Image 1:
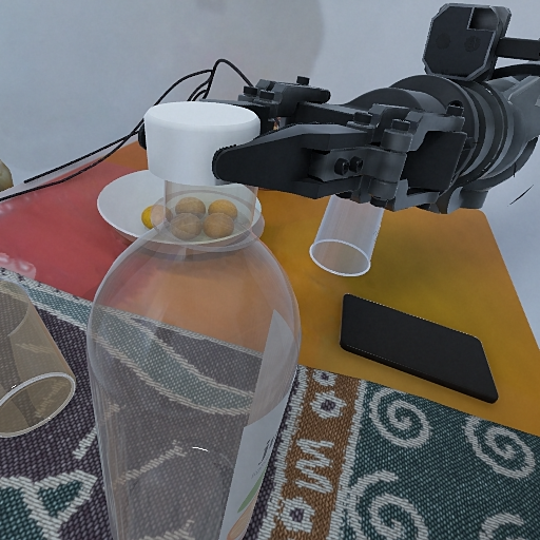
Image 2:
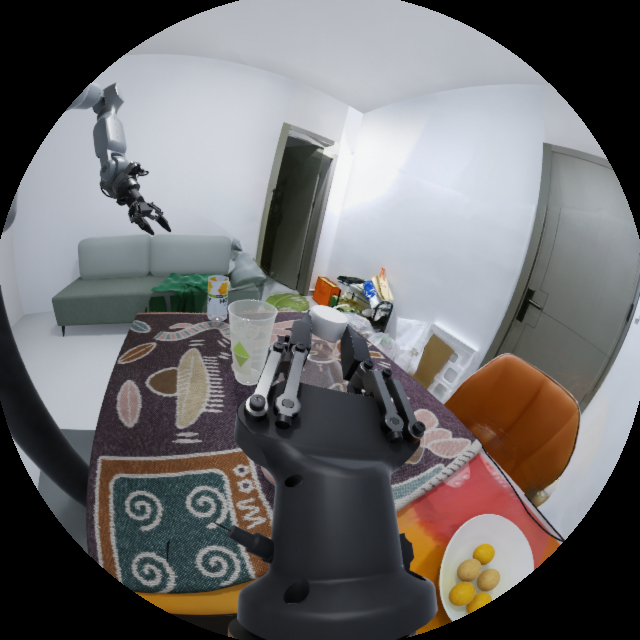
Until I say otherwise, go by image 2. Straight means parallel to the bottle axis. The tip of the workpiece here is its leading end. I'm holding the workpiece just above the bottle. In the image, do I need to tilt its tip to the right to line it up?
Yes

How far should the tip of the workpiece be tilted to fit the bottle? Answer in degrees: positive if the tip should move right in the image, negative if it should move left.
+7°

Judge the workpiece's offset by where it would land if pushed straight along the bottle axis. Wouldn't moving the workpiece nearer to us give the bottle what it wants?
Yes

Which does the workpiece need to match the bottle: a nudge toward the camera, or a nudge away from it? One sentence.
It needs a nudge toward the camera.

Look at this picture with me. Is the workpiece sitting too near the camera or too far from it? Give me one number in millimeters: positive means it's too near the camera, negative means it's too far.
-3 mm
